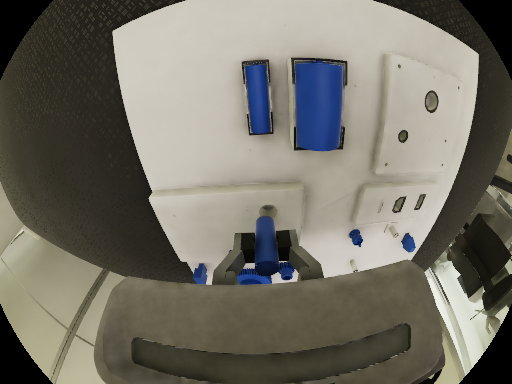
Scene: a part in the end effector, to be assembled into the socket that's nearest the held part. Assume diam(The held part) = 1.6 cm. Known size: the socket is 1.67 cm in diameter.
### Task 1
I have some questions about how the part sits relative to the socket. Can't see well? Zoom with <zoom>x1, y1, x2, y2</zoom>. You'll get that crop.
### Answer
<zoom>220, 160, 350, 290</zoom>
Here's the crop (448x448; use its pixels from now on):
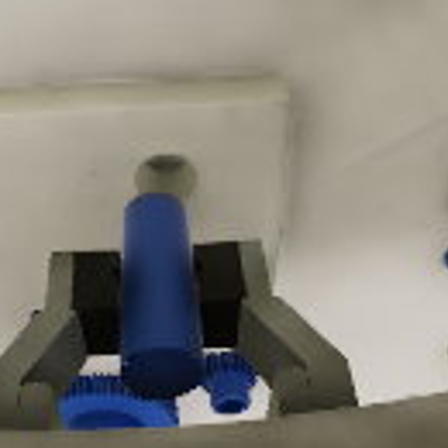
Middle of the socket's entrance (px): (166, 179)
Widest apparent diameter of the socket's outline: 63 px
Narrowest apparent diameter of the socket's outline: 48 px
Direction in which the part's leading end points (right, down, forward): [0.01, -0.47, 0.88]
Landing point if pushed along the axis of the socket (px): (154, 167)
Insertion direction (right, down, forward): [0.02, -0.56, 0.83]
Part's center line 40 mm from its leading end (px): (161, 341)
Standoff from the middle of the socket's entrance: 1.93 cm

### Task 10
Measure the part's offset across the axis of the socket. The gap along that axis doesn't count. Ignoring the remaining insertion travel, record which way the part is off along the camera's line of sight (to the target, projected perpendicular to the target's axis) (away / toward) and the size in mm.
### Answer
Toward, 4.4 mm
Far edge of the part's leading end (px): (156, 242)
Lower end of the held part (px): (155, 217)

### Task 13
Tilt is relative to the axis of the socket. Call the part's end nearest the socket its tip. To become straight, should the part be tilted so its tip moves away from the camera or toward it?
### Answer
It should be tilted so its tip moves toward the camera.

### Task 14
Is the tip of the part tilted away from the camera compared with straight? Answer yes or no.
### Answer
yes
